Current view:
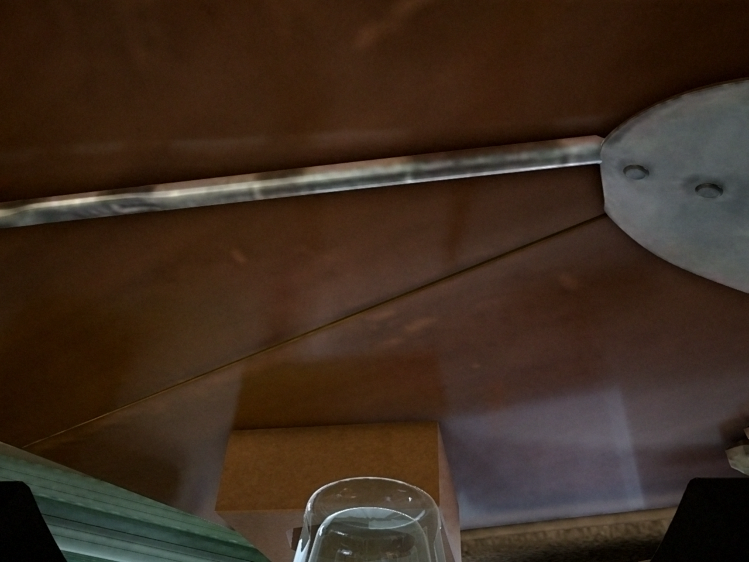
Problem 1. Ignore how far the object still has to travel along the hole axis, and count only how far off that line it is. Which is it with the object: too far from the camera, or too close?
Too close to the camera, 46.0 mm.
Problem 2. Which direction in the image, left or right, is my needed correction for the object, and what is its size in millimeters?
Left, 6.1 mm
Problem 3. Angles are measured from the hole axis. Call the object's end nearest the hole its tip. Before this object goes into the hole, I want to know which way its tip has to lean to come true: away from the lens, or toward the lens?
Toward the lens
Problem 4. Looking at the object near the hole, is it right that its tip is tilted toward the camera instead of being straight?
No
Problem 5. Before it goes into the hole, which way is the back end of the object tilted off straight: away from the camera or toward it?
The back end is tilted 6° toward the camera.
